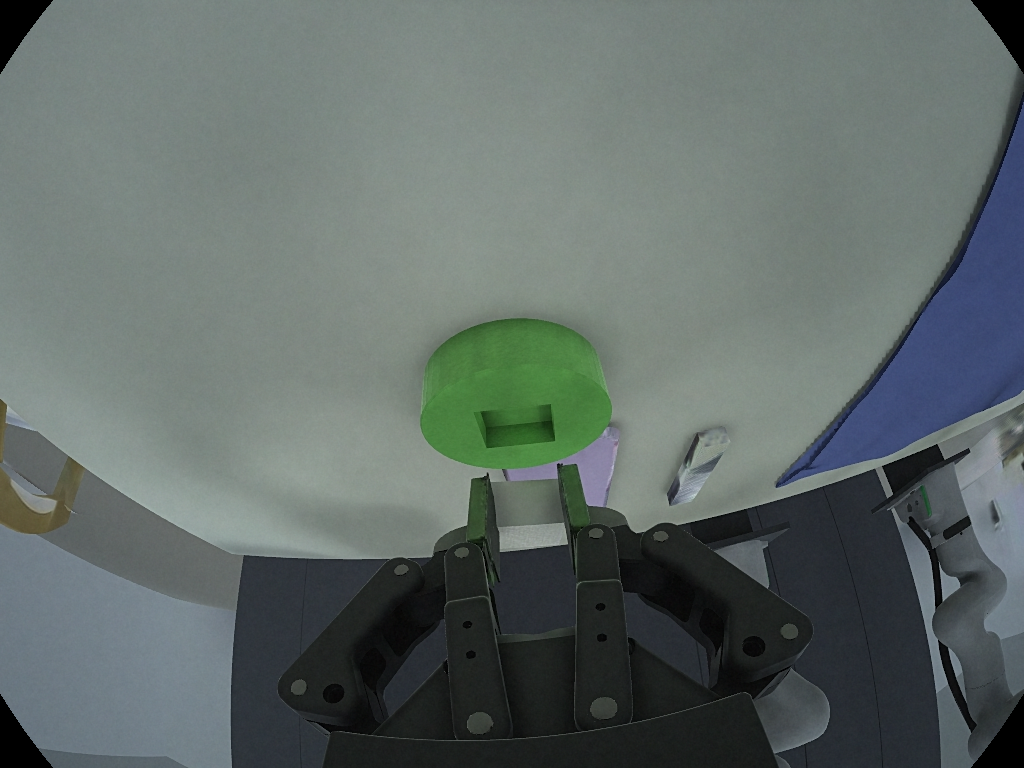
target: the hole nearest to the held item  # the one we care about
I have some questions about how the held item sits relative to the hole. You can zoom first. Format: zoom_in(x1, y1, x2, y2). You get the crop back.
zoom_in(420, 380, 640, 600)
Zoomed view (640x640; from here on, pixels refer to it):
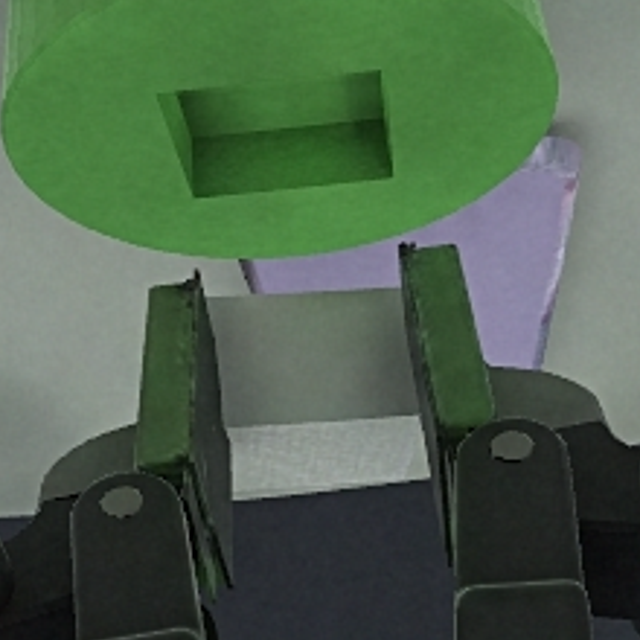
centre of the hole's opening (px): (282, 139)
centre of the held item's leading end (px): (301, 333)
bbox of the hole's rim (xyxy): [156, 68, 394, 199]
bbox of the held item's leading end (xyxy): [202, 285, 410, 374]
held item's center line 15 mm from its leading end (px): (310, 423)
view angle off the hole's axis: 59°
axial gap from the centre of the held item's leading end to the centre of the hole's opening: 30 mm
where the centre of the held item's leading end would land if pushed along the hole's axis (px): (285, 168)
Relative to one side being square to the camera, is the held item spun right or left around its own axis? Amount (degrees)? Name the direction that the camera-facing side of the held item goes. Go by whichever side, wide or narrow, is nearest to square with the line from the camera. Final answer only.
7° right
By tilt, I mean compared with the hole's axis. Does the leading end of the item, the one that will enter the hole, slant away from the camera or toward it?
away
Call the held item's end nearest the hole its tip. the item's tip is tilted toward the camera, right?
no
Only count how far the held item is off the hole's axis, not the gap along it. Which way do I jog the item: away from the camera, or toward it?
toward
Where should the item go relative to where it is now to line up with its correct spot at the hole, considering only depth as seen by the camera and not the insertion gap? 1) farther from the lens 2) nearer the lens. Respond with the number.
2
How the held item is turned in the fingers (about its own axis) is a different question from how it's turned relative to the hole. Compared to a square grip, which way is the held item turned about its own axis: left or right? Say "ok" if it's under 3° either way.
right
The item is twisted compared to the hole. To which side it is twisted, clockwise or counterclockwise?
Clockwise
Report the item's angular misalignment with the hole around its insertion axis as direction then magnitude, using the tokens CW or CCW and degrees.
CW 8
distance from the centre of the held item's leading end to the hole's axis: 9 mm
